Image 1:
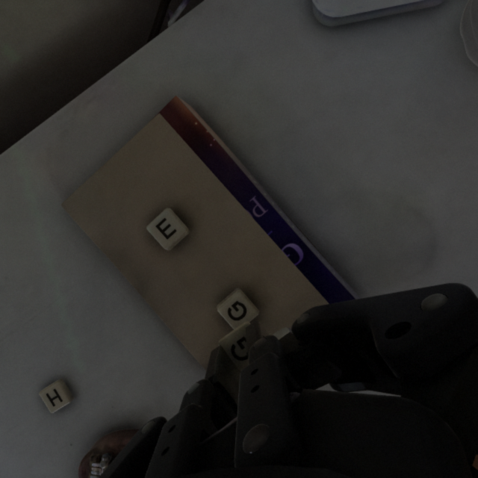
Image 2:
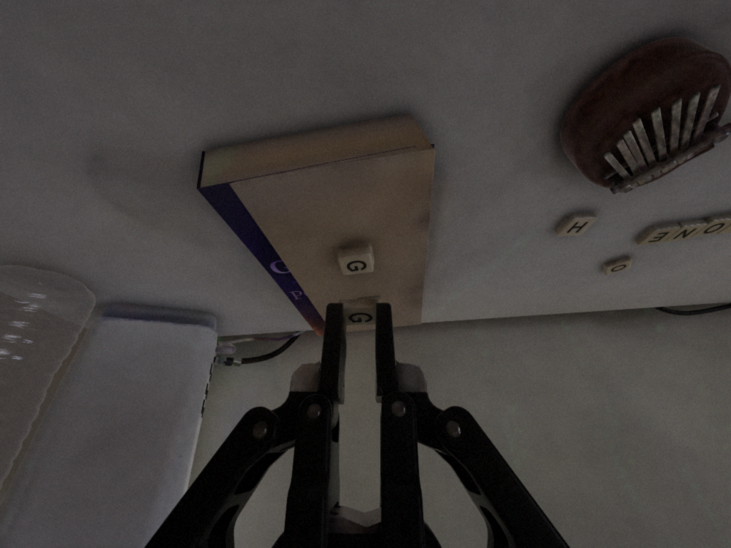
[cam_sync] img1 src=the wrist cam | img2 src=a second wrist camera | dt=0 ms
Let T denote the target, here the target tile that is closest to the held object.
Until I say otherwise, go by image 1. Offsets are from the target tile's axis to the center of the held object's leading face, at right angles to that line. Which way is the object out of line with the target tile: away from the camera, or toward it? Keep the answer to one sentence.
It is out of line away from the camera.
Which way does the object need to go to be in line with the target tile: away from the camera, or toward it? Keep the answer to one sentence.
It needs to go toward the camera.
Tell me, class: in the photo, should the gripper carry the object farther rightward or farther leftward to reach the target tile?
It should carry it farther leftward.
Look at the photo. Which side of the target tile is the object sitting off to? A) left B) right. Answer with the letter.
B
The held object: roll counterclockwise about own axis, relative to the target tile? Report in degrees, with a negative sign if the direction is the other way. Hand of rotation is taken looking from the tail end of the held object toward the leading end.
-6
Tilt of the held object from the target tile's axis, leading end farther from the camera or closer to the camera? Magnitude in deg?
1° farther
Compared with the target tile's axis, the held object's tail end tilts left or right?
right
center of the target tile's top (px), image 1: [238, 311]
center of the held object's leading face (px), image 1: [243, 345]
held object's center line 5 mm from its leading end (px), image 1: [243, 349]
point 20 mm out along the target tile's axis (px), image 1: [235, 321]
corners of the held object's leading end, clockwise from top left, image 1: [217, 341], [247, 319], [269, 349], [239, 371]
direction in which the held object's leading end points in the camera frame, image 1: [0.00, -0.03, 1.00]
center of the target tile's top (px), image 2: [356, 265]
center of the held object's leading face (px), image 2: [359, 308]
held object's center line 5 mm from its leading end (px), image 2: [359, 317]
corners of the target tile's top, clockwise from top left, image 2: [336, 258], [370, 253], [374, 272], [343, 276]
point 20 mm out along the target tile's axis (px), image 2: [358, 295]
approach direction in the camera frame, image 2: [-0.07, -0.84, 0.54]
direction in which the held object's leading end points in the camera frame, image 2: [0.00, -0.82, 0.57]
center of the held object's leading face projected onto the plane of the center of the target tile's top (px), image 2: [356, 255]
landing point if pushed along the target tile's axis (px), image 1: [246, 325]
